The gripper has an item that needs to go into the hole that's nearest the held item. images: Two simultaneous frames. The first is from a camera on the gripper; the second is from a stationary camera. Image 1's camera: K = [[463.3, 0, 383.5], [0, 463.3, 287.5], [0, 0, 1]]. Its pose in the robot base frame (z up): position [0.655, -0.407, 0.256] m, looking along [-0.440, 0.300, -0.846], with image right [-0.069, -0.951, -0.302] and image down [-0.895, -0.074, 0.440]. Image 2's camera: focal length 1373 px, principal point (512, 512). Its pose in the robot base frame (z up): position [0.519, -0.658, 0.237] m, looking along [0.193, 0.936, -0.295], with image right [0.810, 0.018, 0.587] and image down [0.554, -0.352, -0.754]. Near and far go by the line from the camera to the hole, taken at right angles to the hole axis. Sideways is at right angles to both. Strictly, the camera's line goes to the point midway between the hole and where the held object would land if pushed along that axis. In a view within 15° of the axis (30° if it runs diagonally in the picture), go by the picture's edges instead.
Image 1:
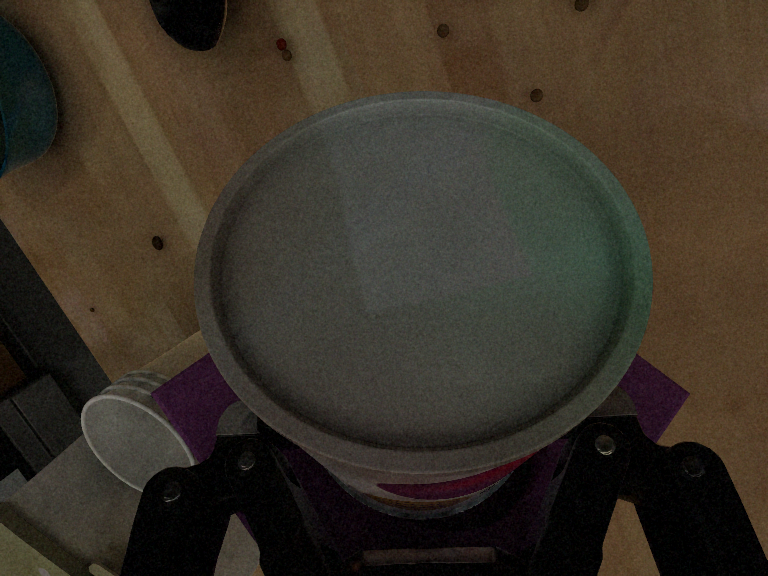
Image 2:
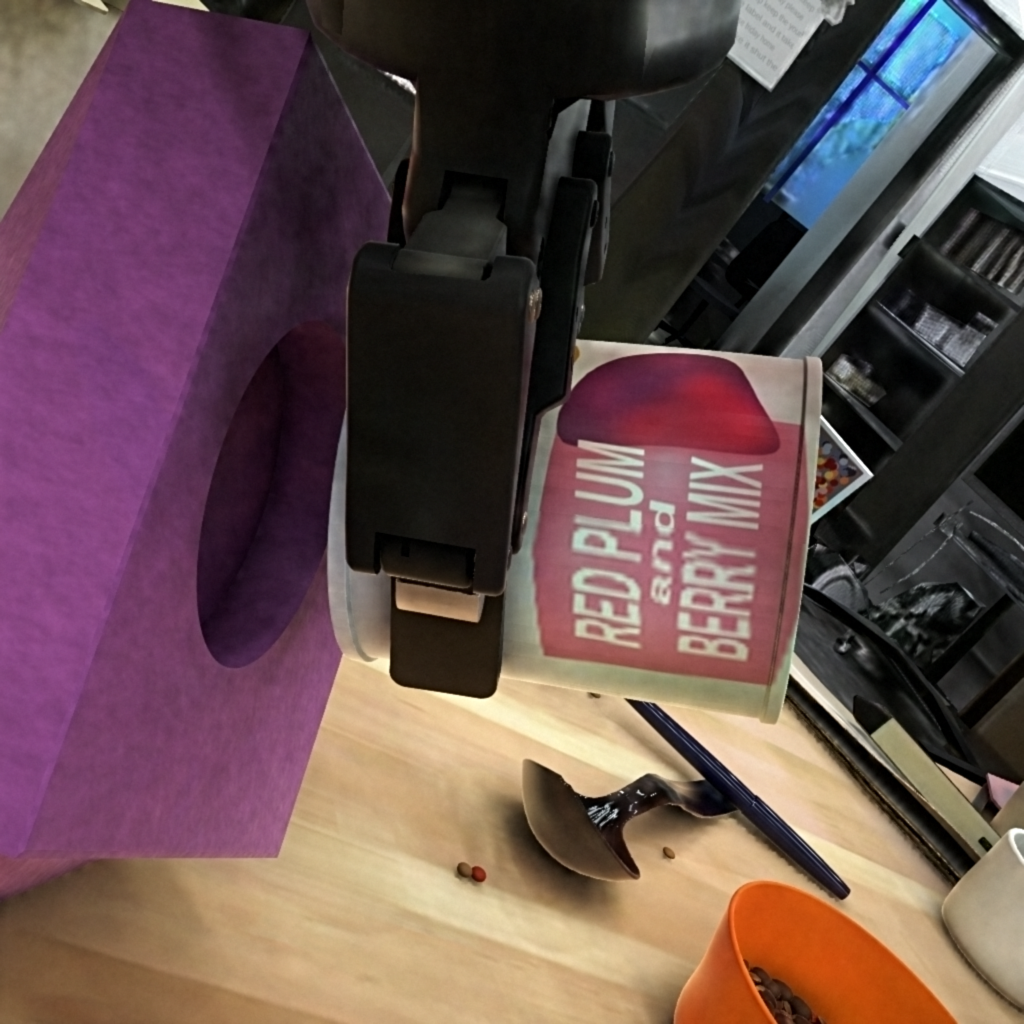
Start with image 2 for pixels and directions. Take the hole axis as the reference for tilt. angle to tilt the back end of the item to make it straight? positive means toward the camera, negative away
+3°
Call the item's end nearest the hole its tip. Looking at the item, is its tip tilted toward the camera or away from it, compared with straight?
toward
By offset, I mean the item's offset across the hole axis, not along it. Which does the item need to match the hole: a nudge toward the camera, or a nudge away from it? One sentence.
It needs a nudge toward the camera.
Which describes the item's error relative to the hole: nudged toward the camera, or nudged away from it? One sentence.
It's nudged away from the camera.
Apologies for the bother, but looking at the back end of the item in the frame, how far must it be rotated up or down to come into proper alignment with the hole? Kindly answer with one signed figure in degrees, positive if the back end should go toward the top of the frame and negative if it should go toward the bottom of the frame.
-8°
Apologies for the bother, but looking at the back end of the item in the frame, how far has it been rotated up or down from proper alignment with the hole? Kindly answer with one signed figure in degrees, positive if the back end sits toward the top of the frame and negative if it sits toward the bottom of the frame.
+8°
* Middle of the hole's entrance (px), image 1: (444, 415)
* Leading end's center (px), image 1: (417, 396)
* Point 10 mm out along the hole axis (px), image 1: (449, 406)
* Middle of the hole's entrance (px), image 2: (282, 495)
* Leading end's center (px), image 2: (376, 488)
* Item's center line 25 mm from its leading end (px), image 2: (487, 502)
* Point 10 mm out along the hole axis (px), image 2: (325, 506)
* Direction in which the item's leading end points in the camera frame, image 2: [-0.98, -0.12, 0.15]
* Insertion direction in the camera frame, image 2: [-0.95, -0.24, 0.20]
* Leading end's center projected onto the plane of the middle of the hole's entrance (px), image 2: (306, 470)
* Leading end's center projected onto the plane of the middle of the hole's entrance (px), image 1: (412, 413)
